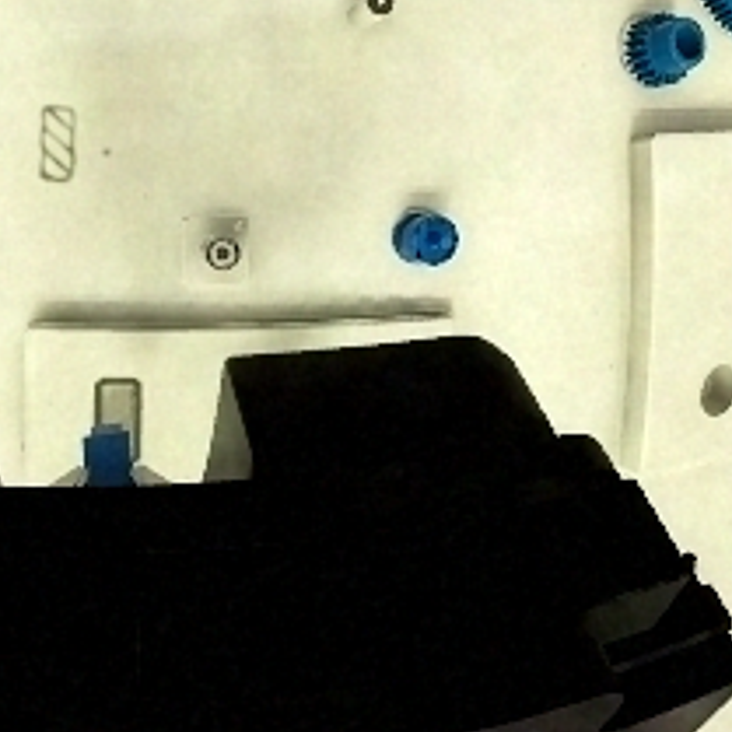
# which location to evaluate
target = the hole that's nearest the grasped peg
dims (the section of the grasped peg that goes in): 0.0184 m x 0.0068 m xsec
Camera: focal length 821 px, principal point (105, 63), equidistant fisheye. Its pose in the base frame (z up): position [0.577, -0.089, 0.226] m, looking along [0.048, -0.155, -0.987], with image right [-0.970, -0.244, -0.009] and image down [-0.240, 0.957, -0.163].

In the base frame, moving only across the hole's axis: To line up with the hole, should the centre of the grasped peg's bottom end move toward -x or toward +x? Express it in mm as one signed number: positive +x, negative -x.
-1.7
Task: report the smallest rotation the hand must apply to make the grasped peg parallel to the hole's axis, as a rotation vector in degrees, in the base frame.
[3, 2, 0]
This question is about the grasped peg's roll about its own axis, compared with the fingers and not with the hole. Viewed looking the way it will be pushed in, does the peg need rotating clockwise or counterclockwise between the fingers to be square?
clockwise
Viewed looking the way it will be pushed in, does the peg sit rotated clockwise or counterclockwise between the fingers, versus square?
counterclockwise
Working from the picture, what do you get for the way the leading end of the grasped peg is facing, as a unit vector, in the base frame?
[0.04, -0.05, -1.00]
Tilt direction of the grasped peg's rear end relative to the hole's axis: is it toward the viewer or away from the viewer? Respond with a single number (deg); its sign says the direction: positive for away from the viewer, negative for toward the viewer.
4
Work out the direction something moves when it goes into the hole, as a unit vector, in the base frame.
[0.00, 0.00, -1.00]
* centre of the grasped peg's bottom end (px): (111, 462)
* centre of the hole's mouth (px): (117, 421)
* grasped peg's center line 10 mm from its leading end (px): (111, 479)
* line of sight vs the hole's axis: 16°
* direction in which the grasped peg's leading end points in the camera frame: [-0.01, 0.10, 0.99]
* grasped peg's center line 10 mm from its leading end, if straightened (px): (110, 477)
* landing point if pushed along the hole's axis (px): (111, 421)
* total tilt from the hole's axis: 4°
